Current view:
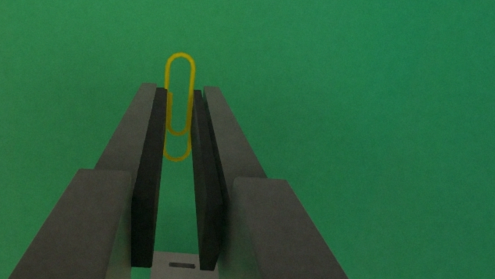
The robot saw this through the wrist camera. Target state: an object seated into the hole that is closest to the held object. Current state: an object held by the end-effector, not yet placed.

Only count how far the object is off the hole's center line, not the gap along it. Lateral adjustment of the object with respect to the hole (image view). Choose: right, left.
Right
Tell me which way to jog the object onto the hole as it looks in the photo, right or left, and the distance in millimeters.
Right, 4.9 millimeters
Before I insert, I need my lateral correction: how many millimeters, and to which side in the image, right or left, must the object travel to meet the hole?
4.9 mm, right
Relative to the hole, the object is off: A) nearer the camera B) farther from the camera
B
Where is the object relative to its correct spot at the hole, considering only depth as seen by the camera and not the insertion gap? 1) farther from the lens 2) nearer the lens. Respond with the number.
1
